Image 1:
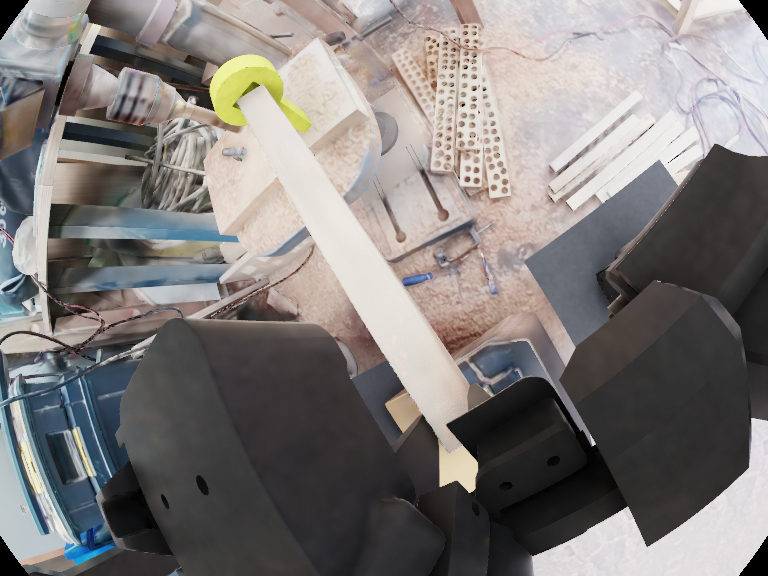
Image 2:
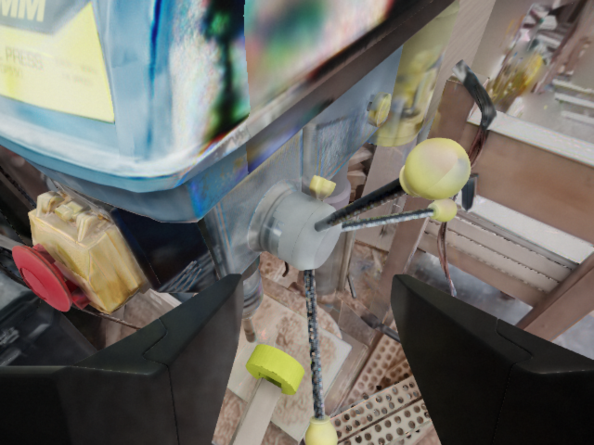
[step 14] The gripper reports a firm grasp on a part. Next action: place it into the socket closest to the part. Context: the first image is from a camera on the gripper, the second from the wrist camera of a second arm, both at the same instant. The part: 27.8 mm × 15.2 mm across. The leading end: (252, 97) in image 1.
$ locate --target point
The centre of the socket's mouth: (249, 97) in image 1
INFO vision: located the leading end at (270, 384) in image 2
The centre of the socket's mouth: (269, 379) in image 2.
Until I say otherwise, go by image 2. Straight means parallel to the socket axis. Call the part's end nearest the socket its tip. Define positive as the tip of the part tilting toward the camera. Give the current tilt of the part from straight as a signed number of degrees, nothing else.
-1.9

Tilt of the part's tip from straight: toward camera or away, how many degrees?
Away, 1.9°
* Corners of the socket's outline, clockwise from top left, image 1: (253, 81), (267, 88), (246, 112), (231, 106)
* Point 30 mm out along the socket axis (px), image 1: (257, 114)
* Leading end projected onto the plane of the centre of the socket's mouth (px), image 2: (271, 380)
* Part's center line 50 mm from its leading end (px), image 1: (269, 124)
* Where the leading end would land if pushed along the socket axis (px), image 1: (251, 95)
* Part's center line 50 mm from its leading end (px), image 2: (251, 429)
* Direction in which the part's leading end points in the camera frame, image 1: [-0.53, -0.81, 0.26]
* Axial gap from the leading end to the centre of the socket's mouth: 3.8 mm

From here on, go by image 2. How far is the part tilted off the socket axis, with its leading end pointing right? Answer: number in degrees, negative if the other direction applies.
-4.0

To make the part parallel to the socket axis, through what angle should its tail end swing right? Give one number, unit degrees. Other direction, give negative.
-4.0

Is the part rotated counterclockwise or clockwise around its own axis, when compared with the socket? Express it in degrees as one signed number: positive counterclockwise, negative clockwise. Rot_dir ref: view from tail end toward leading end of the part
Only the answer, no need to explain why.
-23.9
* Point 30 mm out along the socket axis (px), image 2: (257, 404)
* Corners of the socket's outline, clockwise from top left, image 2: (258, 371), (281, 383), (281, 388), (258, 376)

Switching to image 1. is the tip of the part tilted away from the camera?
yes
